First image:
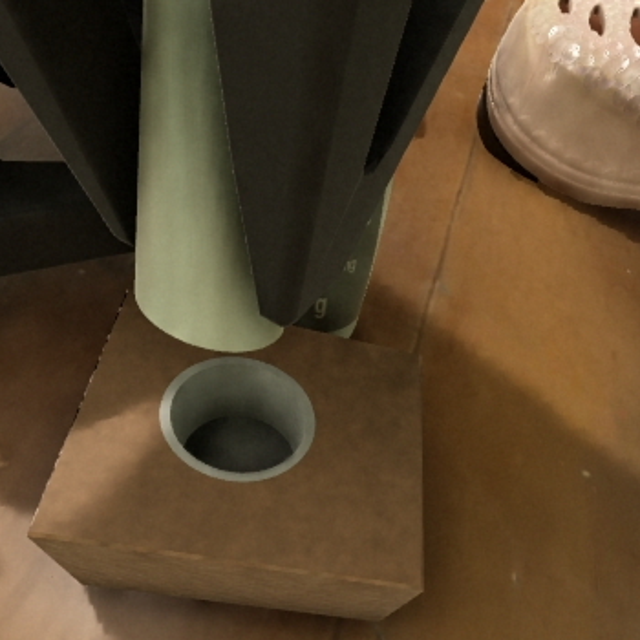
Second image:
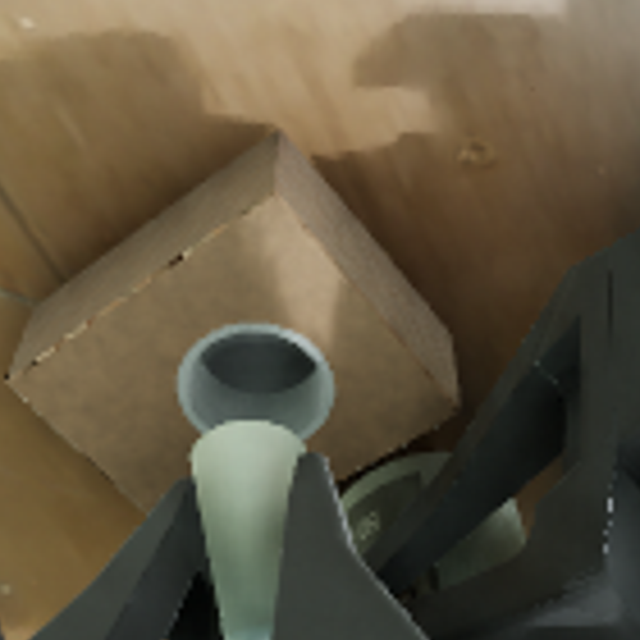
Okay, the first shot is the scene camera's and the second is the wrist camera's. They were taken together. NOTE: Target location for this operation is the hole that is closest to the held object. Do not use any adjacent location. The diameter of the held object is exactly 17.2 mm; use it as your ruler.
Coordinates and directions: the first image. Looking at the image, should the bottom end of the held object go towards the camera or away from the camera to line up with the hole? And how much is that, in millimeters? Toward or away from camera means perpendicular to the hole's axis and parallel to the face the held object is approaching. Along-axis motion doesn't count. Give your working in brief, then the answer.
The first image: leading end at (213, 308), hole at (240, 415)
The second image: leading end at (249, 457), hole at (255, 390)
Let g be the gap along the axis, d the offset away from the first image's camera, and s the offset to the right in the first image
s ≈ -3.5 mm
In the first image it looks 12.2 mm out along the axis: 0.61 g + 0.79 d + 0.03 s = 12.2
In the second image it looks 0.0 mm across the axis (right is positive): 0.81 d - 0.59 s = 0.0
Solving: g = 23.5 mm, d = -2.5 mm
=> Away, 2.5 mm
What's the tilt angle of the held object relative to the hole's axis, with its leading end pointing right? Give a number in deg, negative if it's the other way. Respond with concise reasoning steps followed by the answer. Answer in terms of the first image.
Leading end at (213, 308)
10 mm back along its center line: (221, 216)
If it were straight, that would be at (209, 224)
The difference has a component of 12.4 px right
At about 10.35 px/mm, that's 12.4 / 10.35 = 1.2 mm
Its rear end leans asin(1.2 / 10) = 7° that way, so its leading end points left
=> -7
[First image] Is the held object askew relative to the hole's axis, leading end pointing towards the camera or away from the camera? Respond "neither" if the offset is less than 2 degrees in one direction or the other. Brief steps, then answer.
If it were straight, the held object would be seen about 49° from end-on
It's seen about 61° from end-on
Its rear end leans 61 - 49 = 12° away from the camera, so its leading end points towards the camera
=> Towards
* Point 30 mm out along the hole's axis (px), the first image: (243, 246)
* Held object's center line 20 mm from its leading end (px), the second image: (250, 569)
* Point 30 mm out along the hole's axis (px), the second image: (244, 507)
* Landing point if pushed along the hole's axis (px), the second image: (257, 368)
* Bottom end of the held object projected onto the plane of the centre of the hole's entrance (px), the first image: (219, 426)
